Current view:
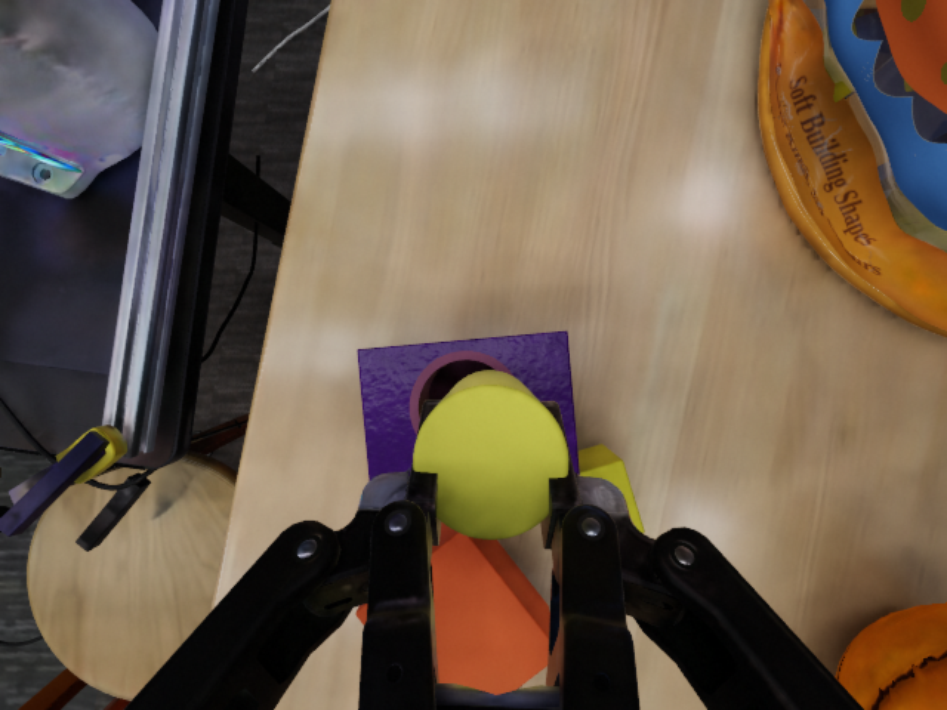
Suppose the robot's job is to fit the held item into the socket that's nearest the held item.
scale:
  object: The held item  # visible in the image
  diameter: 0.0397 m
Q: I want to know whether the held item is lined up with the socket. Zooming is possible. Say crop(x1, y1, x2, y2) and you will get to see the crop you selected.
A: crop(410, 300, 670, 560)
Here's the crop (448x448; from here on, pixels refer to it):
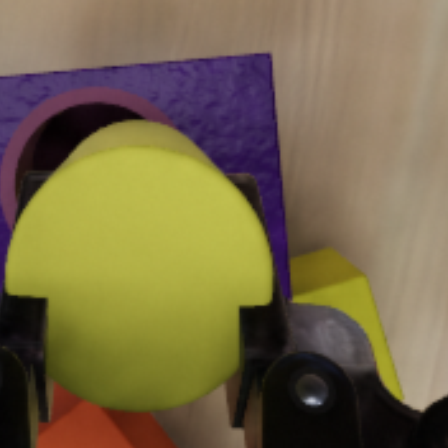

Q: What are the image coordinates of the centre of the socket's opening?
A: (97, 185)

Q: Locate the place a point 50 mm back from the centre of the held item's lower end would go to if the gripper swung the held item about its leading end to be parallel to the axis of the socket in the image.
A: (142, 243)

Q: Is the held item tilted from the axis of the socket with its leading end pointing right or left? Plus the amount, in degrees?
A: right, 1°

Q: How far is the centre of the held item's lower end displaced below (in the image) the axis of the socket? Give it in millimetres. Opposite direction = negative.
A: 4

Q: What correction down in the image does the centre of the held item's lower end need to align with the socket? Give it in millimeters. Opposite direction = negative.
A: -4

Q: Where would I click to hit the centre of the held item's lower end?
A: (137, 200)

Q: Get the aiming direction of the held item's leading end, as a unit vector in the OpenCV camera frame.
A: [0.03, -0.01, 1.00]

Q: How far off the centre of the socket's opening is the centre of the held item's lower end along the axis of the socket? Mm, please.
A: Can't tell exactly when looking along the axis: about 0 to 15 mm. A look from the side would settle it.

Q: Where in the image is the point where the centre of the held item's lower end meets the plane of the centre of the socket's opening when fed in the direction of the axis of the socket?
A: (137, 199)

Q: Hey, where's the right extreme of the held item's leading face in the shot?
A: (218, 200)
